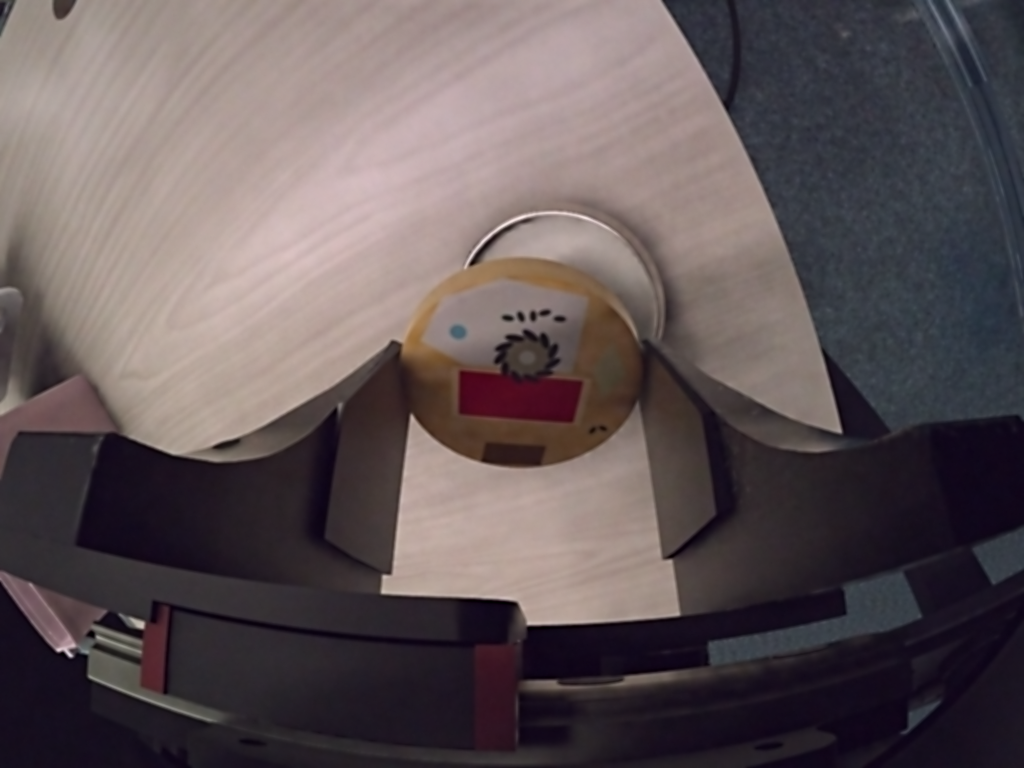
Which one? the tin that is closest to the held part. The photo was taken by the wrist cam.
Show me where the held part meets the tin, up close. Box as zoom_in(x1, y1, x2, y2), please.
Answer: zoom_in(290, 170, 780, 660)
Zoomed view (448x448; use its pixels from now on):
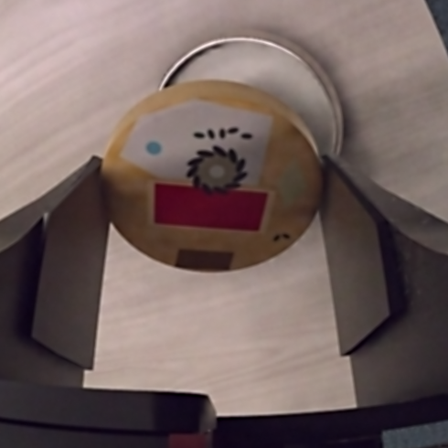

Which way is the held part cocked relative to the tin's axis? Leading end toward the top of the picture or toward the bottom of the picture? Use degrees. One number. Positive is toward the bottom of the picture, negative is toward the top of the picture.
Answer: -14

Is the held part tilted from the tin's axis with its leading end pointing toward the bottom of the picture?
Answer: no

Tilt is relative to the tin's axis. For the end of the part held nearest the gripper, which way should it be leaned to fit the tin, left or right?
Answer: left

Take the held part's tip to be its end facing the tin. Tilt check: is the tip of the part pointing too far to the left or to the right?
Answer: left

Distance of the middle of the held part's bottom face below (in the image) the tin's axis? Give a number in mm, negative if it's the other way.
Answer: 11.2

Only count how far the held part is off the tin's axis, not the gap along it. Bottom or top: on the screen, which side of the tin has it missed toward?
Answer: bottom
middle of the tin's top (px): (241, 133)
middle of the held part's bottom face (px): (211, 179)
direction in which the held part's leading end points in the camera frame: [0.02, -0.62, 0.78]
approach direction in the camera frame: [0.26, -0.40, 0.88]
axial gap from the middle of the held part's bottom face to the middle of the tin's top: 16.8 mm
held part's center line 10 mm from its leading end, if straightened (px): (203, 191)
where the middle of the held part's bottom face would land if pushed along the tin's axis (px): (222, 162)
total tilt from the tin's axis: 20°
